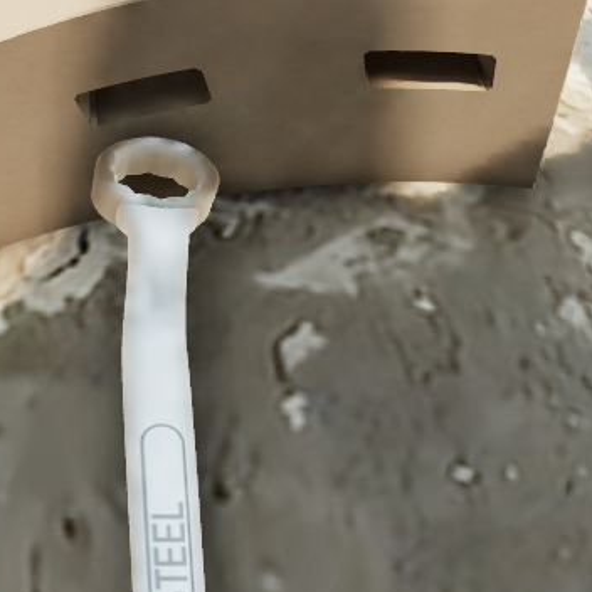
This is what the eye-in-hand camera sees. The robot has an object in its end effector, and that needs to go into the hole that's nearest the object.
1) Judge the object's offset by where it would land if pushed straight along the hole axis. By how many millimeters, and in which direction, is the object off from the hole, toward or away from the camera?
14 mm away from the camera

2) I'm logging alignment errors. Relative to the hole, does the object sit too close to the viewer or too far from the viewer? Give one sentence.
It sits too far from the viewer.

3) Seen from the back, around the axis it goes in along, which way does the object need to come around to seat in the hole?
Counterclockwise

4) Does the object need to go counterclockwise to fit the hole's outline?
Yes

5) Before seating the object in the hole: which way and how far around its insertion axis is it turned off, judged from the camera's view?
clockwise 25°

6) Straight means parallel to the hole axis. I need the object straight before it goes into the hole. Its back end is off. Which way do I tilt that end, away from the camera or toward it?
Away from the camera.

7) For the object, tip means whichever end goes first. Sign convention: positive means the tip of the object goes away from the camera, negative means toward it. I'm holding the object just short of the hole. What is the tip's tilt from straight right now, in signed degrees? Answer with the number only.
4

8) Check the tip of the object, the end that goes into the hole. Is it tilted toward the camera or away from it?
Away from it

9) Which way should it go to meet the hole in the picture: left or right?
Left
